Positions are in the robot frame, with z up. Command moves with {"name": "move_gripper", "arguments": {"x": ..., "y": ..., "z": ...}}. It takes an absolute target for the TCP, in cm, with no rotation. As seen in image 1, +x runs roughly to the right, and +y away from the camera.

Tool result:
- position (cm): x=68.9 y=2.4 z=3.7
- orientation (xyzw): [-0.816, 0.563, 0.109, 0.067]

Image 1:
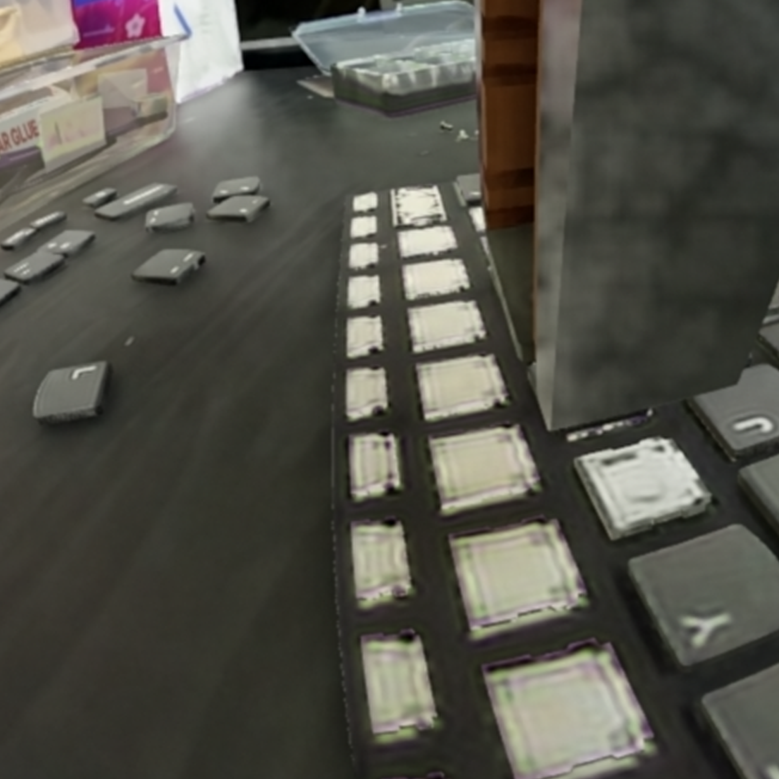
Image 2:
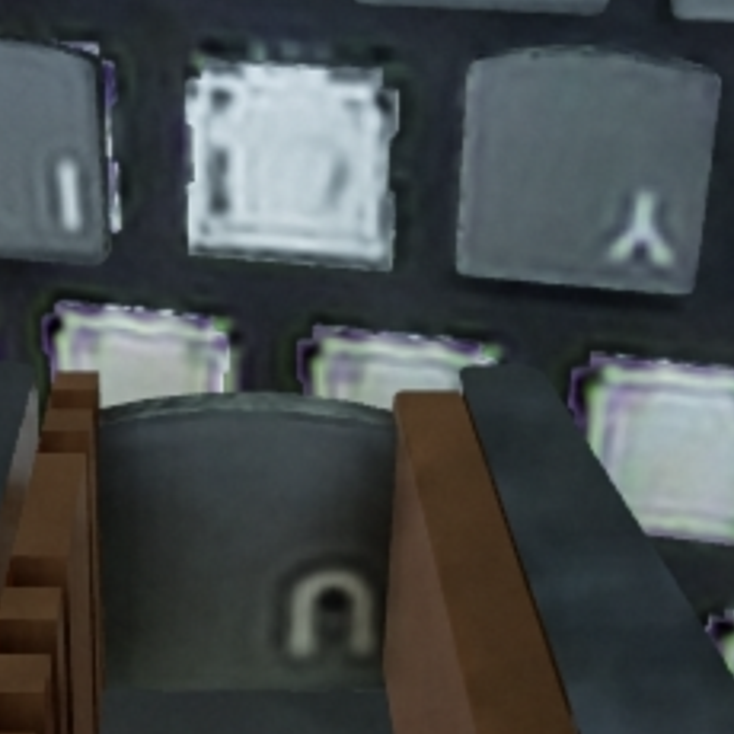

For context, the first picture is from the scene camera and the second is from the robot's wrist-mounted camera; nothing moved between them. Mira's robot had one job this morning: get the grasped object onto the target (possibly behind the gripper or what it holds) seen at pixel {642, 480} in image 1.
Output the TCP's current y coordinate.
2.4
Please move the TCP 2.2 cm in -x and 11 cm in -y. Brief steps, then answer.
Now at x=68.9 y=2.4 z=3.7
Move by x=-2.2 y=-11.0 z=0.0
x: 68.9 - 2.2 = 66.7
y: 2.4 - 11.0 = -8.6
z: 3.7 + 0.0 = 3.7
Answer: {"name": "move_gripper", "arguments": {"x": 66.7, "y": -8.6, "z": 3.7}}
